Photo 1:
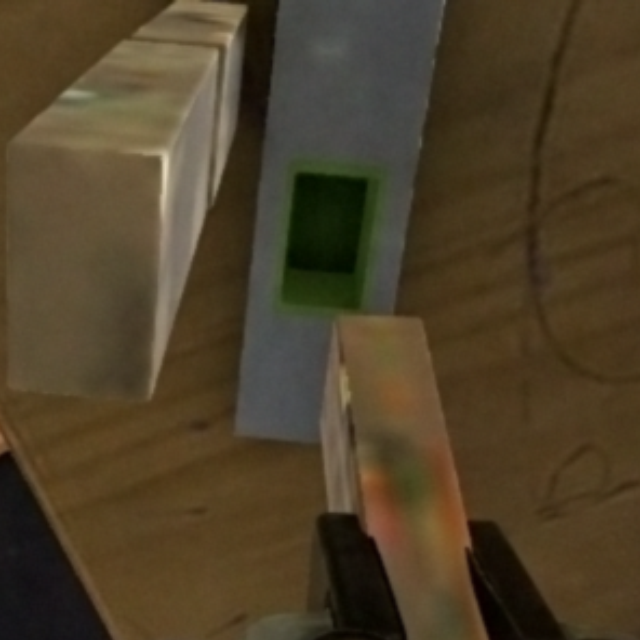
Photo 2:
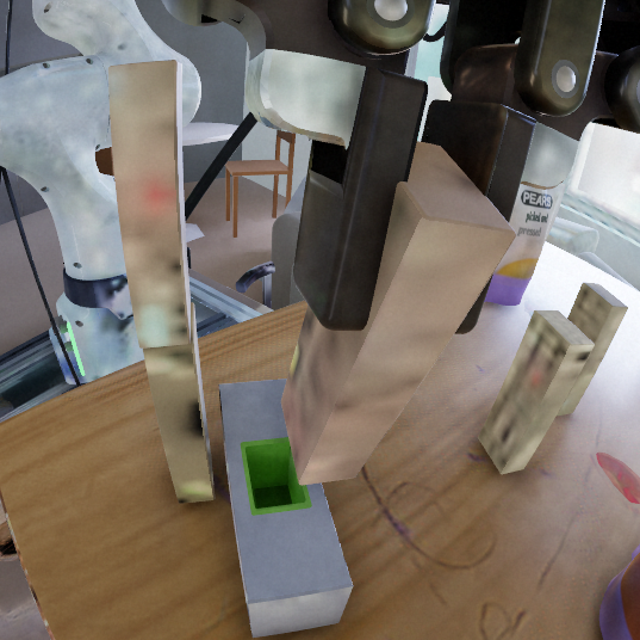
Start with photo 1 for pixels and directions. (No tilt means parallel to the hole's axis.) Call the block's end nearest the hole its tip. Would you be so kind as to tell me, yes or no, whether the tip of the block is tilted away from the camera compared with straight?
No

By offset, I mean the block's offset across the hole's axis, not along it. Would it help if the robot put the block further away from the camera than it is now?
No

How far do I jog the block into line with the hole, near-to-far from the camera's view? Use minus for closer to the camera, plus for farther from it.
-16 mm

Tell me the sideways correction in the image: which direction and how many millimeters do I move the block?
Left, 4 mm

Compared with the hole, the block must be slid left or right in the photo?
Left

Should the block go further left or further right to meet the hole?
left

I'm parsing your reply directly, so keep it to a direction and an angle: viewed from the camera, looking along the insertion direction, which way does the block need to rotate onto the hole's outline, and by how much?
clockwise 2°

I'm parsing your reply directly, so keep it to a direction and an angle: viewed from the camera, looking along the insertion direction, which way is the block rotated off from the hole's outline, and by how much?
counterclockwise 2°

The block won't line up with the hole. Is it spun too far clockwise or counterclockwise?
It's spun 2° too far counterclockwise.

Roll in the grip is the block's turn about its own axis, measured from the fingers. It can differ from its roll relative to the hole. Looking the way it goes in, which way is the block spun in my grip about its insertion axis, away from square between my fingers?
Counterclockwise
